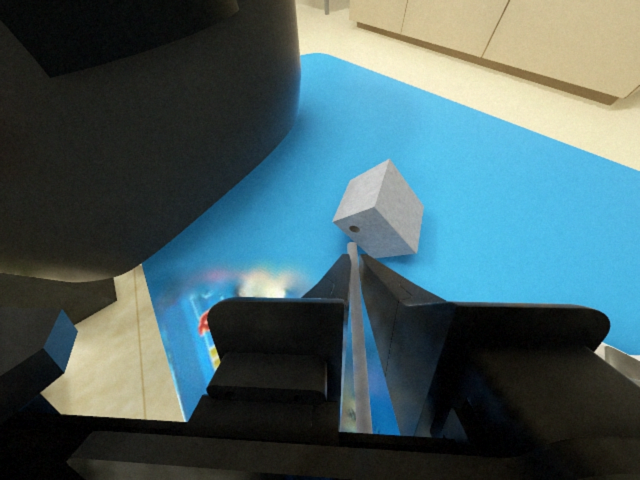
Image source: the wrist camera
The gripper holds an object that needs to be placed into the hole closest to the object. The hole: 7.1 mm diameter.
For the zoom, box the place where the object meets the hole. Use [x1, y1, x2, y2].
[300, 190, 400, 290]
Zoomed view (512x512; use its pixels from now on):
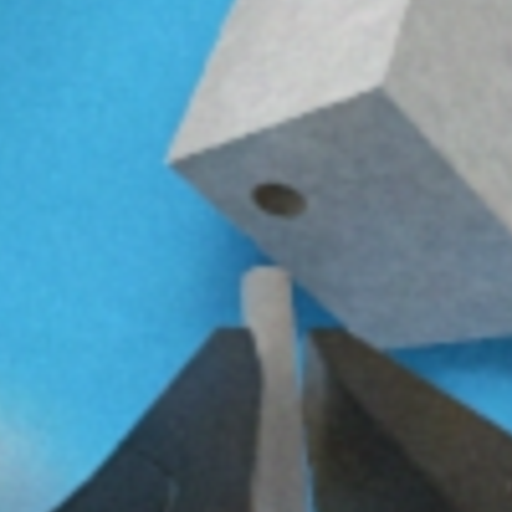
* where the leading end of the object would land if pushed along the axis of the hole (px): (285, 220)
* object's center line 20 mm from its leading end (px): (276, 424)

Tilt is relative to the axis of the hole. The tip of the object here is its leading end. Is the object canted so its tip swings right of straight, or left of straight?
Left

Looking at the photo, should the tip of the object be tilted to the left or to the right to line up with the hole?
To the right.

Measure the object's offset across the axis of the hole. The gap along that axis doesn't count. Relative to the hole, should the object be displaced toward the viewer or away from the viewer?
Toward the viewer

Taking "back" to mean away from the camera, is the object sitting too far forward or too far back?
too far back
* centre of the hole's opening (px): (279, 200)
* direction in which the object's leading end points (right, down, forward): [0.03, -0.82, 0.57]

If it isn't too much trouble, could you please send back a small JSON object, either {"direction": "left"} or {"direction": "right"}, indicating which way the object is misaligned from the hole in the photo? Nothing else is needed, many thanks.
{"direction": "right"}
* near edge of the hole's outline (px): (284, 184)
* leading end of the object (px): (265, 277)
